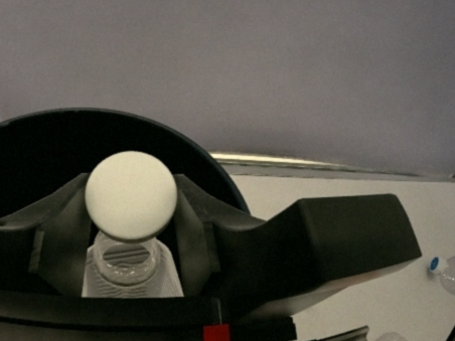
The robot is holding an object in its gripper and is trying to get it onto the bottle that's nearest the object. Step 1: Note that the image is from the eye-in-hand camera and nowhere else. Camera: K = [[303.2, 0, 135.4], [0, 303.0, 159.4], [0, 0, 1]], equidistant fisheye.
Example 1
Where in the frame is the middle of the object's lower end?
[131, 200]
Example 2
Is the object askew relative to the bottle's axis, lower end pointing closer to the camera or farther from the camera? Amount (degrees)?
farther, 23 degrees
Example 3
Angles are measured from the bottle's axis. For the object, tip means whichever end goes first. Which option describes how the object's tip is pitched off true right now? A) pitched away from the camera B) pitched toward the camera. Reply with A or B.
A
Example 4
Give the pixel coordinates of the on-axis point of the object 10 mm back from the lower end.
[131, 194]
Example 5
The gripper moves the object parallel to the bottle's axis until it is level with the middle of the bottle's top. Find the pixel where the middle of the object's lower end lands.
[132, 245]
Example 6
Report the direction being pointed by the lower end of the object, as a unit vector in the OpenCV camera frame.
[0.01, 0.39, 0.92]
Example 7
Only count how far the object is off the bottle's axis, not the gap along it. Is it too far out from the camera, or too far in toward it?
Too far in toward the camera, 2 mm.
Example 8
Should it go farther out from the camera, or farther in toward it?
Farther out from the camera, 2 mm.
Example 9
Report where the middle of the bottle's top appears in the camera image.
[125, 242]
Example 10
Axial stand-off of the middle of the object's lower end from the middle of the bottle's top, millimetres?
40 mm
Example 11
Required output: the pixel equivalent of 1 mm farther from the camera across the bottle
1.5
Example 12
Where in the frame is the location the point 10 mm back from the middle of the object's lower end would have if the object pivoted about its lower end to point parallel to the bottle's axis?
[131, 186]
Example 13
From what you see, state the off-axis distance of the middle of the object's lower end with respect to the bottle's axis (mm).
4 mm
